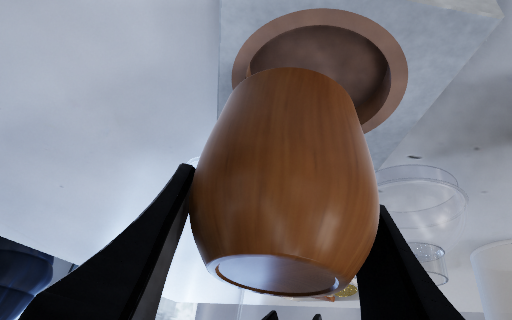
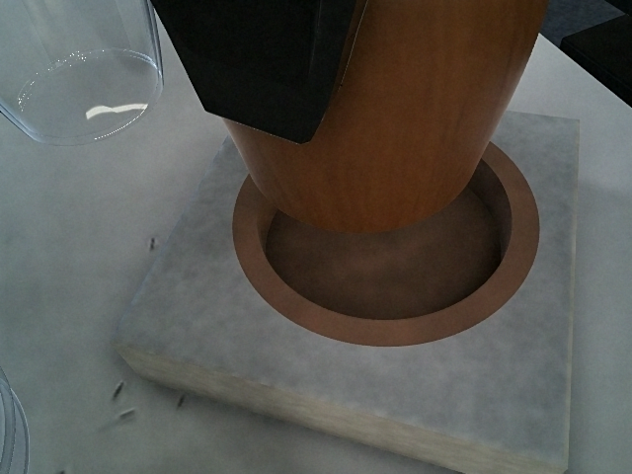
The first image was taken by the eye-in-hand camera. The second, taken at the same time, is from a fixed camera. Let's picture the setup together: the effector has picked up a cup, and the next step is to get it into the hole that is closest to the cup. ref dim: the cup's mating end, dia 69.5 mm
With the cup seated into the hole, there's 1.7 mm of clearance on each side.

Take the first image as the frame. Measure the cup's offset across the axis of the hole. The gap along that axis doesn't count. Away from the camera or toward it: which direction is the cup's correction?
Toward the camera.

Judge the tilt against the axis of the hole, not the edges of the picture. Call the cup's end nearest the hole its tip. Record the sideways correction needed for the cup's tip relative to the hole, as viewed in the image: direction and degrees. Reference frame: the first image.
Right, 2°

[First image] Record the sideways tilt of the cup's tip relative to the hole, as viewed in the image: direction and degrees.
Left, 2°

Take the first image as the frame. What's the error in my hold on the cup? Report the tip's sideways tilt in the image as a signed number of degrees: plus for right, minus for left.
-2°

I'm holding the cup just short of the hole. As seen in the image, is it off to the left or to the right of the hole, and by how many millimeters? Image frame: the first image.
To the left, 11.9 mm
